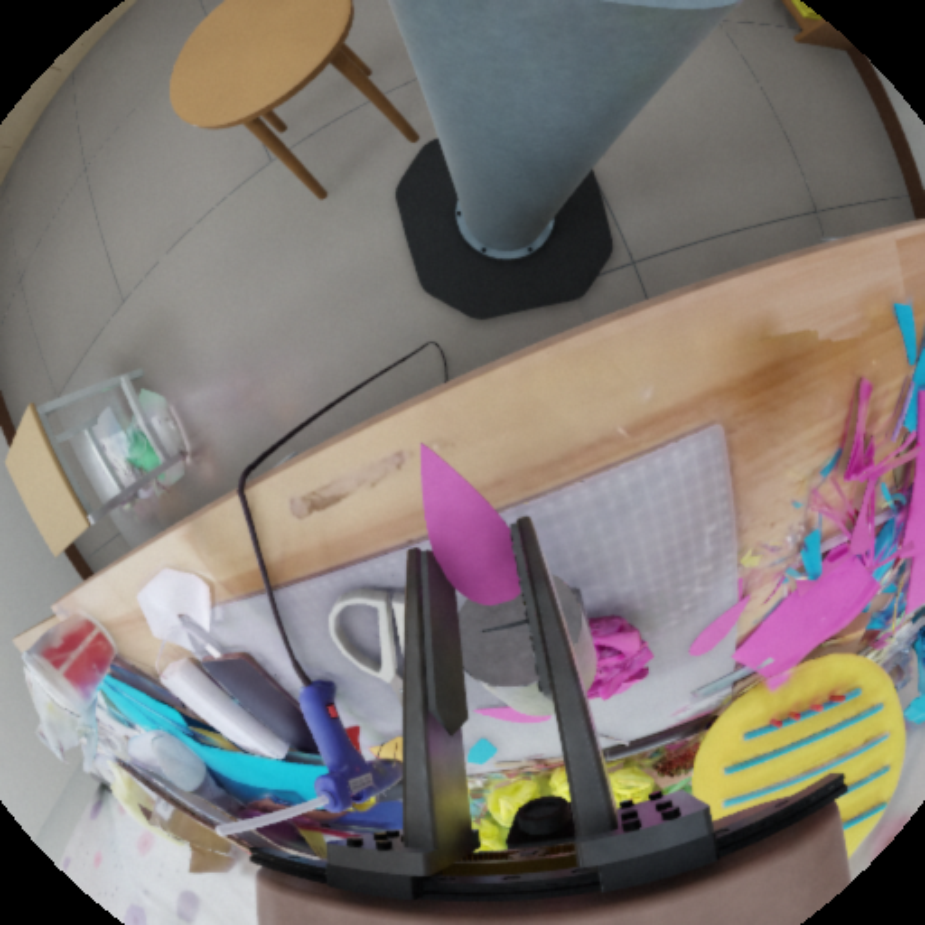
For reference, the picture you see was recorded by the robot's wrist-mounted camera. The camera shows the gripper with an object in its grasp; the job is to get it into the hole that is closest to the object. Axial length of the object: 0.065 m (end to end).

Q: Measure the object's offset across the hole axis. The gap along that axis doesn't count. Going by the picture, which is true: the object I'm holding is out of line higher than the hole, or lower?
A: lower
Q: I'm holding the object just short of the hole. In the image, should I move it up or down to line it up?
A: up
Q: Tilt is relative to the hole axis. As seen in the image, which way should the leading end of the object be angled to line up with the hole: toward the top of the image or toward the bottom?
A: top
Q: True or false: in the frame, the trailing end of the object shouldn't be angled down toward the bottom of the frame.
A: False
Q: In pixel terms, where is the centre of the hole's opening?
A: (514,624)
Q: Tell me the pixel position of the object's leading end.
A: (502,602)
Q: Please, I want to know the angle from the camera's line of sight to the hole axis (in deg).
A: 30 degrees
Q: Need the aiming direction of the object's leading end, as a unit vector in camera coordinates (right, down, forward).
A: [0.38, 0.83, 0.40]
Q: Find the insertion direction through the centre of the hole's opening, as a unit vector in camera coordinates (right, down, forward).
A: [0.38, 0.72, 0.58]
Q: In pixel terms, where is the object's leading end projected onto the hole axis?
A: (496,599)
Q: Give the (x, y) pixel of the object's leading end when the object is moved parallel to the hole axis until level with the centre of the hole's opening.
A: (519,627)
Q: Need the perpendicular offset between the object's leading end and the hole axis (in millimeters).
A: 3 mm
